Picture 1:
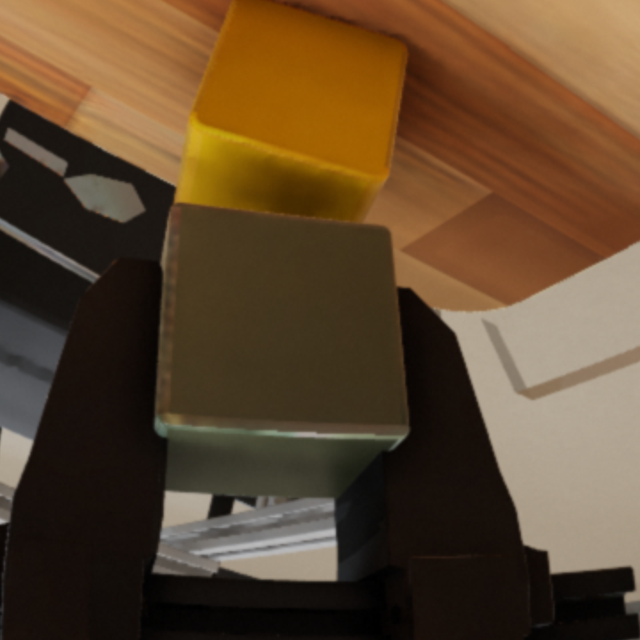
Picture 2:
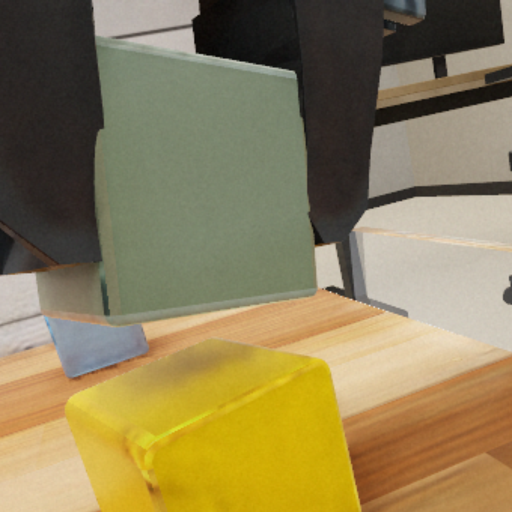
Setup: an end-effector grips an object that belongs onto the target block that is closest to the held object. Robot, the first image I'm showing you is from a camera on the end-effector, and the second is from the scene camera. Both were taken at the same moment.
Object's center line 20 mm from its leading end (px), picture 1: (264, 395)
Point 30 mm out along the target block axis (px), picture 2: (125, 165)
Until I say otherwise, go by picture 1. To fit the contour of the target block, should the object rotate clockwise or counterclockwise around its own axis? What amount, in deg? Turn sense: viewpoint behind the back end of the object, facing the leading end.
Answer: 0°
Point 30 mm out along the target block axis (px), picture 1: (219, 393)
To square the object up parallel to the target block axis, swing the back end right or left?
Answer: Left
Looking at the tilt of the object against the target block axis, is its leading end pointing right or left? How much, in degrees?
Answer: 12° left
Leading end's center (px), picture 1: (263, 265)
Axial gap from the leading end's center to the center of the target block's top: 9.7 mm
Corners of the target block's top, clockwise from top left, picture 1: (187, 125), (385, 183), (332, 281), (168, 234)
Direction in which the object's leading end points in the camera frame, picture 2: [0.07, 0.99, 0.12]
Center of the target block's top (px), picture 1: (267, 211)
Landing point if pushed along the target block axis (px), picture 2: (193, 372)
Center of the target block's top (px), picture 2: (188, 376)
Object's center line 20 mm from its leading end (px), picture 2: (161, 165)
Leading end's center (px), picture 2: (175, 309)
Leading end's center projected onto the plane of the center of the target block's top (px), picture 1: (277, 211)
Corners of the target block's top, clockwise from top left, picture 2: (60, 397), (217, 332), (327, 353), (141, 448)
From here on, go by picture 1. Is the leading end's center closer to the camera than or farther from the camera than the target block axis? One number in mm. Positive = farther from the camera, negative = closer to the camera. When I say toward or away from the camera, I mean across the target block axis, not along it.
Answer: -0.8
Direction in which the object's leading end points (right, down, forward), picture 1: [-0.04, -0.76, 0.65]
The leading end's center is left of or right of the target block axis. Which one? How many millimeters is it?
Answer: 1.5 mm right
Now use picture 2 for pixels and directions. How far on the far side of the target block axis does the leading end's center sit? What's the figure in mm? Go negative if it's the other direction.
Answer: 1.3
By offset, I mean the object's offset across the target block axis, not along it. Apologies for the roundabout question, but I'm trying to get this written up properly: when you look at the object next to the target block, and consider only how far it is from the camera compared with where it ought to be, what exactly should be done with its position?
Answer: Move it closer to the camera
